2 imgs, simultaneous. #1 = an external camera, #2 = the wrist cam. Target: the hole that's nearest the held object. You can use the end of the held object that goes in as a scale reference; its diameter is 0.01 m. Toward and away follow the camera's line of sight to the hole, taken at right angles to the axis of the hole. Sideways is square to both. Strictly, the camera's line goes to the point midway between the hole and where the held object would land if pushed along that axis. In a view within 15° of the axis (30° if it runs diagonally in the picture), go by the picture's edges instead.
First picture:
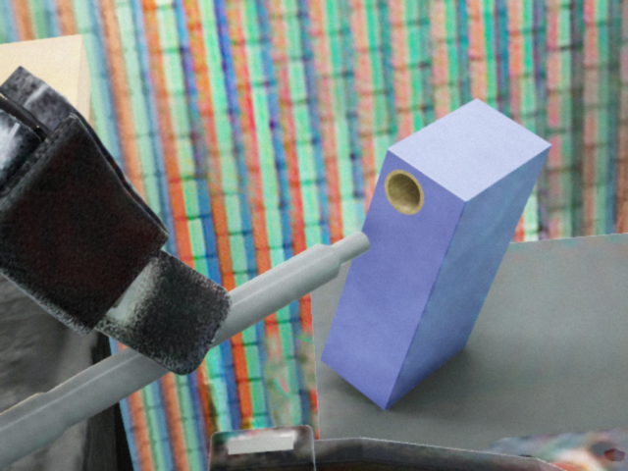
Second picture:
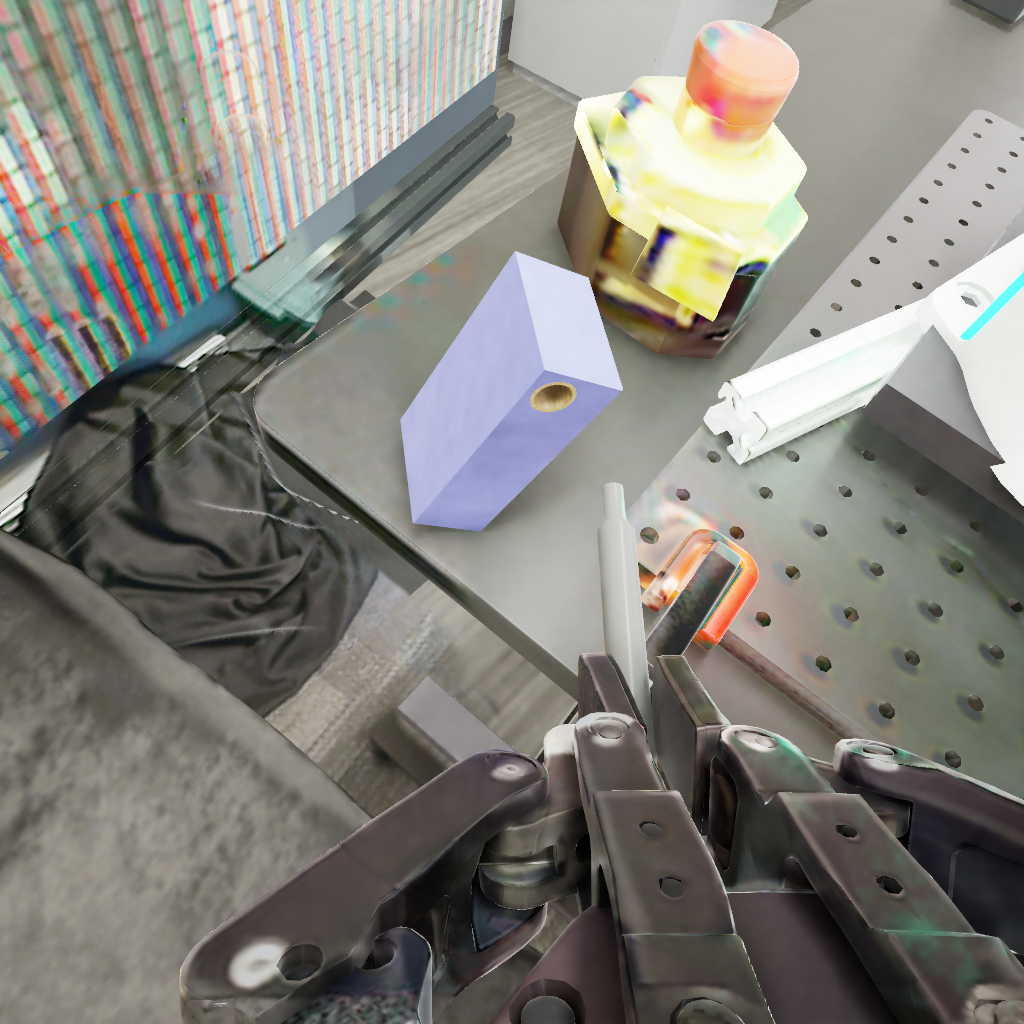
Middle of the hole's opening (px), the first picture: [403, 192]
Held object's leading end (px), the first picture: [362, 241]
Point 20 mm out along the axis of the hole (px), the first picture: [361, 218]
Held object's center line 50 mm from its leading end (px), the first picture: [212, 324]
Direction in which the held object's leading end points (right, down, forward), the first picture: [0.74, -0.40, 0.54]
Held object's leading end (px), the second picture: [612, 487]
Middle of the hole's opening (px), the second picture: [553, 397]
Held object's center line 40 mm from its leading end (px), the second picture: [623, 628]
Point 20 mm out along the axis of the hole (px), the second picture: [567, 453]
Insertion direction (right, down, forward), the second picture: [-0.17, -0.86, 0.48]
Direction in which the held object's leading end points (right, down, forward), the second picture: [-0.01, -0.89, 0.45]
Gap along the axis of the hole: 32.7 mm
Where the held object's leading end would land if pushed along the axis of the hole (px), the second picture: [585, 394]
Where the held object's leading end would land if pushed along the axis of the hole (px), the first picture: [432, 196]
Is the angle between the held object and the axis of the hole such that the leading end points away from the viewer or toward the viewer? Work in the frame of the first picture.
Toward
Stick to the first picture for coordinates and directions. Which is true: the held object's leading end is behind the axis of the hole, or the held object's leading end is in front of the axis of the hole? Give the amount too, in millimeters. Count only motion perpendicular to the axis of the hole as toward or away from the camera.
In front, 8.4 mm
